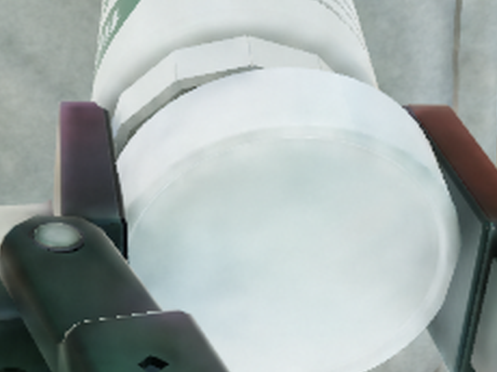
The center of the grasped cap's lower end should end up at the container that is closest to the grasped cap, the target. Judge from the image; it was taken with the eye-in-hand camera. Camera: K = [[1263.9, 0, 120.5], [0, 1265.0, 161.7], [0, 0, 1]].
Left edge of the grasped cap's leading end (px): x=105, y=234
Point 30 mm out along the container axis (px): x=255, y=342
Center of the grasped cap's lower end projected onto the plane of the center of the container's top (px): x=267, y=187

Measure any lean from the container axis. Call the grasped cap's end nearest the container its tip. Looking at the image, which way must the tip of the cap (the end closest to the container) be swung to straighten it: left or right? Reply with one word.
right
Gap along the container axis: 4.9 mm
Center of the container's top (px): x=239, y=191

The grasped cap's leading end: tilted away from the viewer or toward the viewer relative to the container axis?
Toward

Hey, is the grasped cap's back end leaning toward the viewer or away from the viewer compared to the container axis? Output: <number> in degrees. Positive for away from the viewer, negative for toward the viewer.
5
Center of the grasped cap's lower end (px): x=270, y=208
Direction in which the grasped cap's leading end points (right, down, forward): [-0.05, -0.58, 0.81]

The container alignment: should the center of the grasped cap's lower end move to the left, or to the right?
Left

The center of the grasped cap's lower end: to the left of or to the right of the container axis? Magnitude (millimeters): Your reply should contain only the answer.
Right, 3.6 mm
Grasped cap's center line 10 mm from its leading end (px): x=282, y=261
